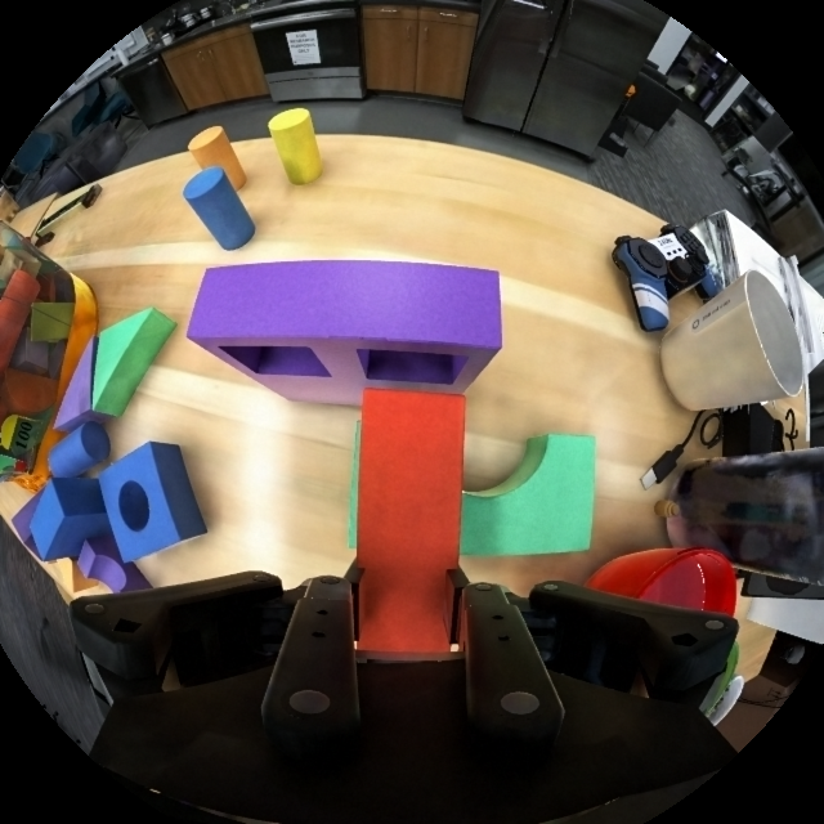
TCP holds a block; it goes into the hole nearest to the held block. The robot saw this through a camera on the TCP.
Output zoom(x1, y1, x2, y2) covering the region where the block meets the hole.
zoom(140, 310, 610, 780)
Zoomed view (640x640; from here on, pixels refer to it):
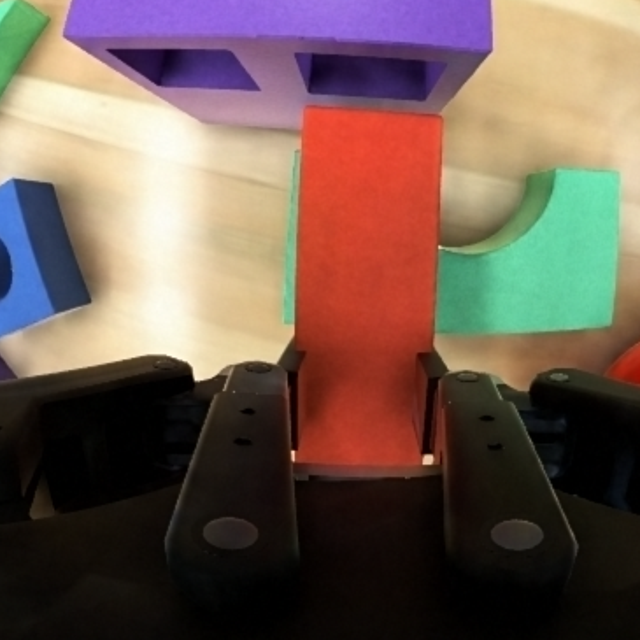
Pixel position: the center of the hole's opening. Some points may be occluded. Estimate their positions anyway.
[368, 80]
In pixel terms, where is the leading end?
[365, 121]
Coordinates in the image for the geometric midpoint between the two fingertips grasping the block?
[360, 367]
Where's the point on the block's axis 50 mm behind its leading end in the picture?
[357, 290]
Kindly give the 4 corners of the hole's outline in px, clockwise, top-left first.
[291, 52], [449, 62], [424, 101], [308, 93]
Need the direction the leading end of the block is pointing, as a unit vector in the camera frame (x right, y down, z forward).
[0.05, -0.99, 0.14]
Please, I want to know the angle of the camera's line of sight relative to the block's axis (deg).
80°
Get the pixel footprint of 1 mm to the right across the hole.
3.4
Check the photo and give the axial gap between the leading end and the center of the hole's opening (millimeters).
12 mm
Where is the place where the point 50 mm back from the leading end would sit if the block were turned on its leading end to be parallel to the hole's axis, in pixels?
[355, 290]
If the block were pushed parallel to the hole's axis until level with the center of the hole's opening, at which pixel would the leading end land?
[368, 83]
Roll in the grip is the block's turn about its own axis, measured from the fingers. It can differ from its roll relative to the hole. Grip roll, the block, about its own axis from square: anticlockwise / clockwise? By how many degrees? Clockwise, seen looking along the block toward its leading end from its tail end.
clockwise, 6°
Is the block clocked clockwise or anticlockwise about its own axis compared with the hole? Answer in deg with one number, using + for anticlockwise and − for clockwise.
-6
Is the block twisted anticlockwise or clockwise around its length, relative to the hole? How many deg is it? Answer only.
clockwise, 6°
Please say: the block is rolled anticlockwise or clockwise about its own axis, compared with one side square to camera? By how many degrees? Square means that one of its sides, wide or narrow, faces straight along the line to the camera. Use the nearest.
clockwise, 7°
